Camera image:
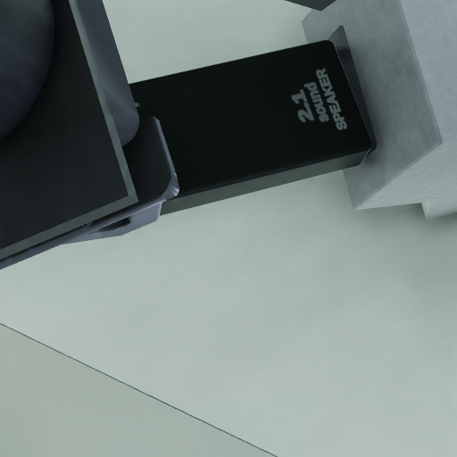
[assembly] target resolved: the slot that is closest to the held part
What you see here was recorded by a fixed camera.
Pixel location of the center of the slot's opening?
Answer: [346, 96]
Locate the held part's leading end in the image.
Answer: [348, 101]
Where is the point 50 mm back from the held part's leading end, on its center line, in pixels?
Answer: [201, 136]
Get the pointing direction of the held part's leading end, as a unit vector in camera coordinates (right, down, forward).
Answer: [0.94, -0.24, 0.24]
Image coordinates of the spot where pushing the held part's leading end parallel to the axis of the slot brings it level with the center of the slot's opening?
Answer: [356, 100]
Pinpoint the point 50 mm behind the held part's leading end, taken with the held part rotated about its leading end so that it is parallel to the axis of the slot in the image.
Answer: [207, 110]
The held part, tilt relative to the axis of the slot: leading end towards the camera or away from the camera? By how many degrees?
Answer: towards, 10°
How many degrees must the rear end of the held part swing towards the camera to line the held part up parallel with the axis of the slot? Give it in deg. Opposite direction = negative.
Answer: 10
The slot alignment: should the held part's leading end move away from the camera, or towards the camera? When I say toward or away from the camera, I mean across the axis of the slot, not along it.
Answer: away
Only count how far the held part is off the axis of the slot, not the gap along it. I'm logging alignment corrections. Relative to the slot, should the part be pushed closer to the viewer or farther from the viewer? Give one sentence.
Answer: It should be pushed farther from the viewer.
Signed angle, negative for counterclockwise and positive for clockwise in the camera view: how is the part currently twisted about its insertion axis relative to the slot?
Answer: -3°
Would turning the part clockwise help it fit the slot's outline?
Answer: Yes.
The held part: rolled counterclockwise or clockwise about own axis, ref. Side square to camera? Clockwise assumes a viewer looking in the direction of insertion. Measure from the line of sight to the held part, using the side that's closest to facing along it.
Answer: counterclockwise
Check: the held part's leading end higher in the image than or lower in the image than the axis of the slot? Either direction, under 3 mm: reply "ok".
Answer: ok
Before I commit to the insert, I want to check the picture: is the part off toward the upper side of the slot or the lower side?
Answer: It's off toward the lower side in the picture.
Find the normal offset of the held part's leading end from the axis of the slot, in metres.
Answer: 0.0059 m
